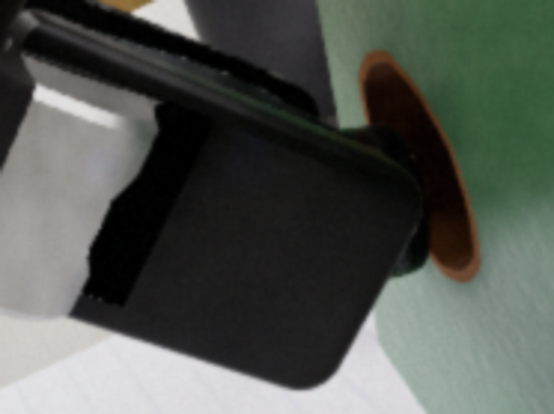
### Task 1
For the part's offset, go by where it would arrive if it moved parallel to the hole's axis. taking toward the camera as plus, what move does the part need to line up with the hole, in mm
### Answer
+2 mm
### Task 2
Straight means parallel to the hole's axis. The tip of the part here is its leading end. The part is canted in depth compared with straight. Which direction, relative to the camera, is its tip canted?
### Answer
Away from the camera
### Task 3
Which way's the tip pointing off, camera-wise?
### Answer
Away from the camera.
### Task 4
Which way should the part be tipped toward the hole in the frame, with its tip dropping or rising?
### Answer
rising
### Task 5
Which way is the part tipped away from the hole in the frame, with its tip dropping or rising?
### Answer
dropping
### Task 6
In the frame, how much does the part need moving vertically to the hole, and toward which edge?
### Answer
2 mm, toward the top edge
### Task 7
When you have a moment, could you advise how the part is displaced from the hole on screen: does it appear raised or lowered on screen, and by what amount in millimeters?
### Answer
Lowered, 2 mm
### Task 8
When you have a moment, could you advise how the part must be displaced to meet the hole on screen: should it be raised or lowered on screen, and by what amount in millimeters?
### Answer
Raised, 2 mm
